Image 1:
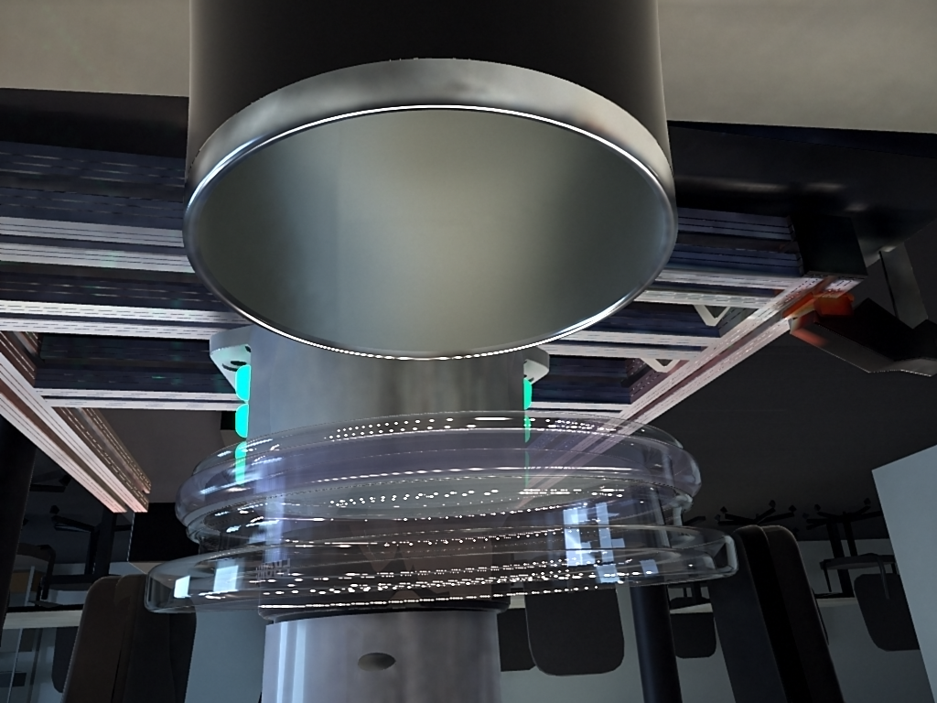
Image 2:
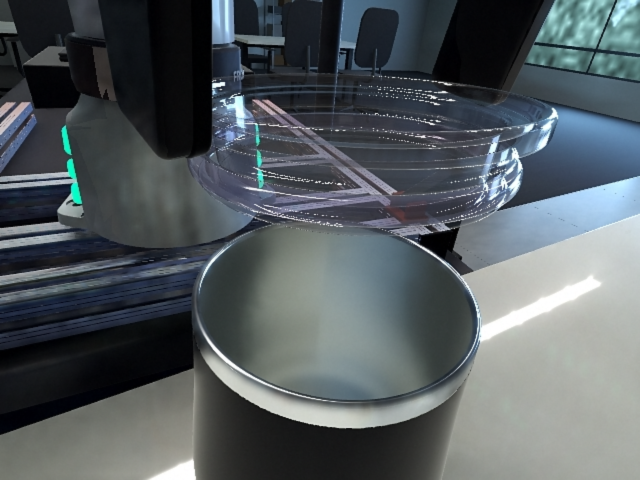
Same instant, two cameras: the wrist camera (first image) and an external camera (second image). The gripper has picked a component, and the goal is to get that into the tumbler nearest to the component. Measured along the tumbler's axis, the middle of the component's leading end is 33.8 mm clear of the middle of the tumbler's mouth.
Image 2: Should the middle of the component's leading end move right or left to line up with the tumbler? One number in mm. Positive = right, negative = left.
0.5
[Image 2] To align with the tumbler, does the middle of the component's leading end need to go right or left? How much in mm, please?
Right, 0.5 mm
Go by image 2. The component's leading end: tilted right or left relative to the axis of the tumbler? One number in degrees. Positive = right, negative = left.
3
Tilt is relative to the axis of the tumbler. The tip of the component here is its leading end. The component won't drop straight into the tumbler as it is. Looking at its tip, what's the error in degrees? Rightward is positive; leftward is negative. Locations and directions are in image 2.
+3°
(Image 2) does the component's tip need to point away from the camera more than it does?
yes
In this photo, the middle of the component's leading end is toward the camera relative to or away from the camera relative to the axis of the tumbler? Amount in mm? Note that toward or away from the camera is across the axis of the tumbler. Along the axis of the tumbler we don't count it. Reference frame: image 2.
Away, 0.5 mm
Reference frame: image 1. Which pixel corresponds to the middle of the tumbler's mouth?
(435, 269)
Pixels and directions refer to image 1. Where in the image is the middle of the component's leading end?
(441, 471)
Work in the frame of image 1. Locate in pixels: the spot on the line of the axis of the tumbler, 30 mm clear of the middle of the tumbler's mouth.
(440, 445)
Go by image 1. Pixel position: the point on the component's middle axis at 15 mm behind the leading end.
(446, 577)
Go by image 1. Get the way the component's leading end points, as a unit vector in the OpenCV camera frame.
[-0.06, -0.94, 0.34]
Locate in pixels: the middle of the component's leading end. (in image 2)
(349, 169)
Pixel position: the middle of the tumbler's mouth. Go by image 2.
(337, 283)
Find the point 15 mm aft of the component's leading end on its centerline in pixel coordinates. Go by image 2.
(354, 102)
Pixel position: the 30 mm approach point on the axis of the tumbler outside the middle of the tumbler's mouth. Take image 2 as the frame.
(349, 184)
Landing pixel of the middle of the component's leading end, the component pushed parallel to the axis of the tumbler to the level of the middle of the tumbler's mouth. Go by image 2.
(335, 282)
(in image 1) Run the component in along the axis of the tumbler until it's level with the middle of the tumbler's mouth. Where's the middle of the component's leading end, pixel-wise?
(435, 271)
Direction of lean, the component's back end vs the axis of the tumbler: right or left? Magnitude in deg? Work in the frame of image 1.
Right, 1°
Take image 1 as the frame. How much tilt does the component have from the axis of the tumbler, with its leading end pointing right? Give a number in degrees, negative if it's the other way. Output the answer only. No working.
-1
